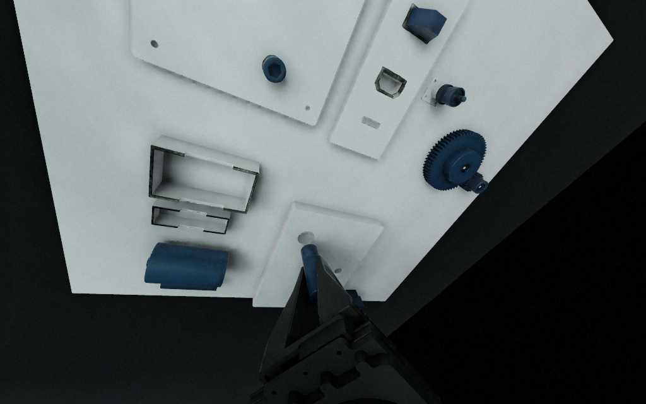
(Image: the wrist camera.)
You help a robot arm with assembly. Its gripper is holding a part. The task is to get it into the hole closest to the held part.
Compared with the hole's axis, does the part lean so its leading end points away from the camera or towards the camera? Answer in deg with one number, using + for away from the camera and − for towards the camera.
+2
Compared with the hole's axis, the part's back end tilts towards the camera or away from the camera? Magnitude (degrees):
2° towards
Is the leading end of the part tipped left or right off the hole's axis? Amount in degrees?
0°
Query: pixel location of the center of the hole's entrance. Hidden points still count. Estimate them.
(306, 237)
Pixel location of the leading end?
(308, 250)
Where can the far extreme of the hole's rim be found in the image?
(307, 243)
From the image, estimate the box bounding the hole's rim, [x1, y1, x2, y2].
[297, 231, 314, 244]
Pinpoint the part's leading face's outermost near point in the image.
(307, 244)
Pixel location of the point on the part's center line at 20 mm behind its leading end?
(312, 266)
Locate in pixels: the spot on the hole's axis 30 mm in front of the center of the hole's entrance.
(311, 261)
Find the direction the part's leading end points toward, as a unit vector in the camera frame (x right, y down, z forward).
[-0.23, -0.53, 0.82]
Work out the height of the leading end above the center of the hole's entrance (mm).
15
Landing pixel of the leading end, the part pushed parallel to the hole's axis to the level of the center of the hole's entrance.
(306, 239)
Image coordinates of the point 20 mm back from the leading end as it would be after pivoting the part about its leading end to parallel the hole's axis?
(313, 266)
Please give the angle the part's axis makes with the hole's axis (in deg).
2
